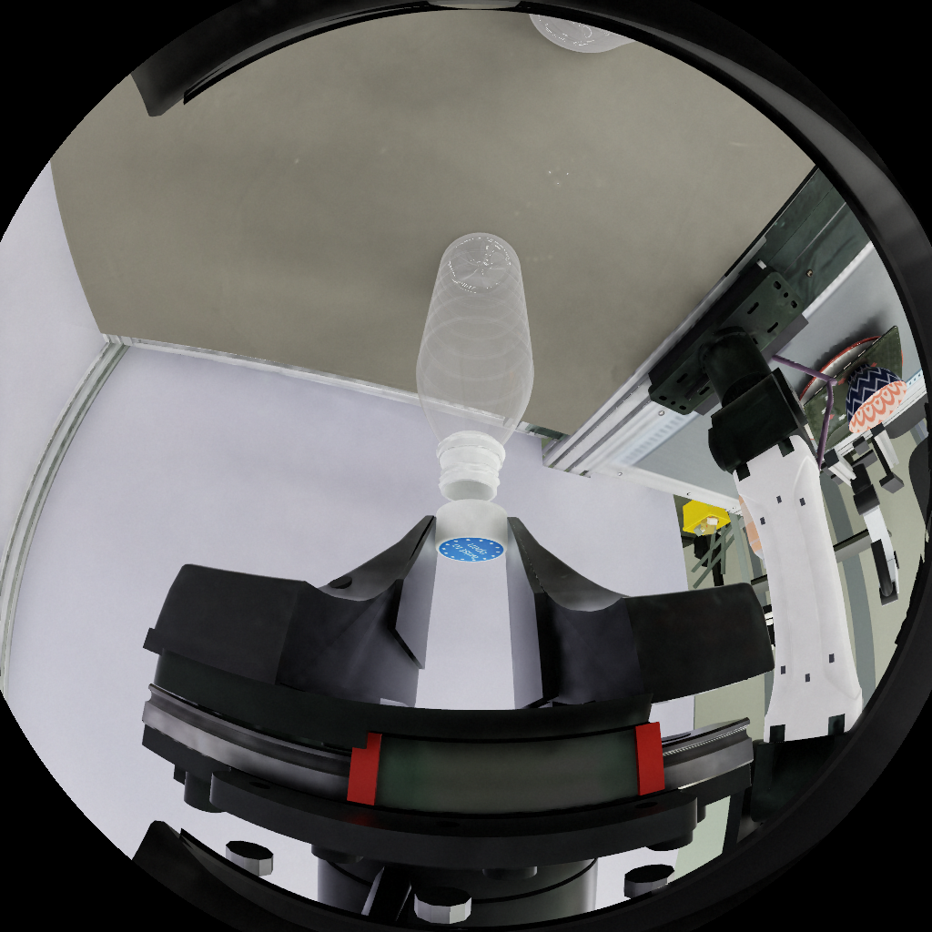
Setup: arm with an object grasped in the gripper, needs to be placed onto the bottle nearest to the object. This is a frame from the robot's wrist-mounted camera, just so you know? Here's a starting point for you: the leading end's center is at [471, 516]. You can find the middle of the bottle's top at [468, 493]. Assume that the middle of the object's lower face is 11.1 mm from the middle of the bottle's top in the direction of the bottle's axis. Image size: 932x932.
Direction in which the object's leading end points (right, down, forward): [0.03, -0.81, 0.58]
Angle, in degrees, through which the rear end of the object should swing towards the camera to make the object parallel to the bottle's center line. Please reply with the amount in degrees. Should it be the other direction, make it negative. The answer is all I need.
-4.6
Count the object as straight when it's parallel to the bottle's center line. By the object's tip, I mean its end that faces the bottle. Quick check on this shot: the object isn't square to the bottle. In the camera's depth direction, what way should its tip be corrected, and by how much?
Toward the camera, 4.6°
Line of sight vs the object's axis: 62.7°
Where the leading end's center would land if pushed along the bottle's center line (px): [473, 493]
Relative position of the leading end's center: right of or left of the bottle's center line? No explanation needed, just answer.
Right
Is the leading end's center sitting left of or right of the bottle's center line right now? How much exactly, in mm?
Right, 2.0 mm
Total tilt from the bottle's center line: 4.9°
